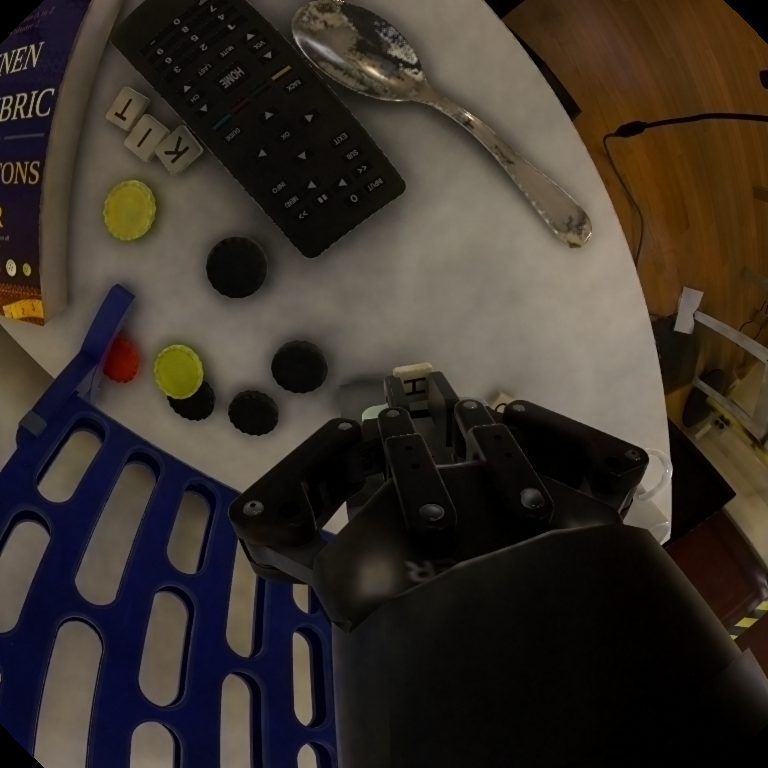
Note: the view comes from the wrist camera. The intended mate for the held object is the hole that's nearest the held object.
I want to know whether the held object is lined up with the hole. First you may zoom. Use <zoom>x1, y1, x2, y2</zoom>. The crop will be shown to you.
<zoom>360, 330, 460, 430</zoom>
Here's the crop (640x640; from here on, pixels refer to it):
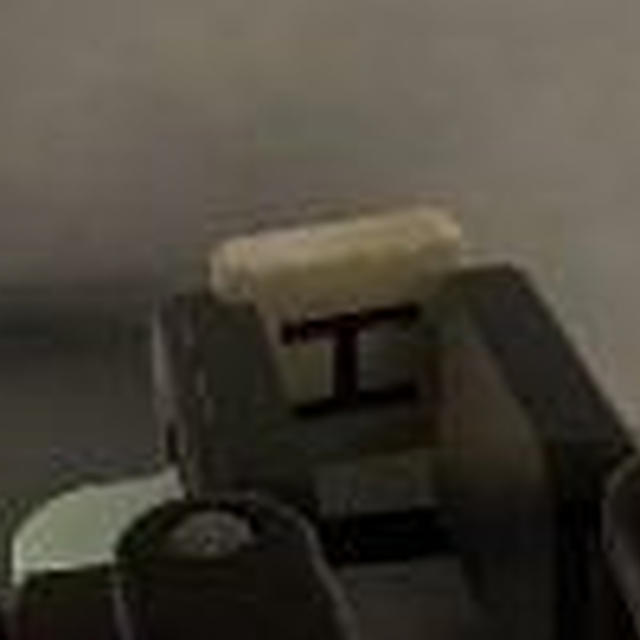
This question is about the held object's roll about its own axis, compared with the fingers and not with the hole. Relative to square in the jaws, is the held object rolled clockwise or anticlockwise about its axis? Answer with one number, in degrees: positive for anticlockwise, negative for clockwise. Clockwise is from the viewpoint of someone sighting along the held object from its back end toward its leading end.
10
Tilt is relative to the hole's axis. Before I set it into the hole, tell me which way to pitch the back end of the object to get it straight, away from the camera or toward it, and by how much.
Toward the camera by 3°
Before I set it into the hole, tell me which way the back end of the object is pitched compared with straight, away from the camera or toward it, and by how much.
Away from the camera by 3°
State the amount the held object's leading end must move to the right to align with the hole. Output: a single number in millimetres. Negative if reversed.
1
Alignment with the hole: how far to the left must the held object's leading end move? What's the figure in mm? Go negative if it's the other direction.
-1
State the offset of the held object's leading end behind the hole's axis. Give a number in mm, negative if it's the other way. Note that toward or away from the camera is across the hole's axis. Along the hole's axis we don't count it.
-2
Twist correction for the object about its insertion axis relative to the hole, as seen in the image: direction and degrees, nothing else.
clockwise 9°
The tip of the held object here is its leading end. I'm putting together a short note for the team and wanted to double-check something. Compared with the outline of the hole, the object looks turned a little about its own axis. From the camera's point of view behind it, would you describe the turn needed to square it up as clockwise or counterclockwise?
Clockwise
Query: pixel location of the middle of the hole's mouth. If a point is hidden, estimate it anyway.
(343, 541)
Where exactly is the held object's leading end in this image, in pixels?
(338, 452)
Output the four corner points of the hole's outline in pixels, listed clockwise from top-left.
(212, 529), (455, 506), (474, 552), (224, 577)
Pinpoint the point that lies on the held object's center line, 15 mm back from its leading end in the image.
(340, 285)
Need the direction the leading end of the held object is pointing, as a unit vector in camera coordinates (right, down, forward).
[0.03, 0.87, 0.49]
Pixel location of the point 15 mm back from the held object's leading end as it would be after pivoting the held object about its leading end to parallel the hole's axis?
(344, 291)
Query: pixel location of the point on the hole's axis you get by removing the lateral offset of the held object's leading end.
(347, 440)
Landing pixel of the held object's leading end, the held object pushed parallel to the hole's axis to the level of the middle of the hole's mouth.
(334, 553)
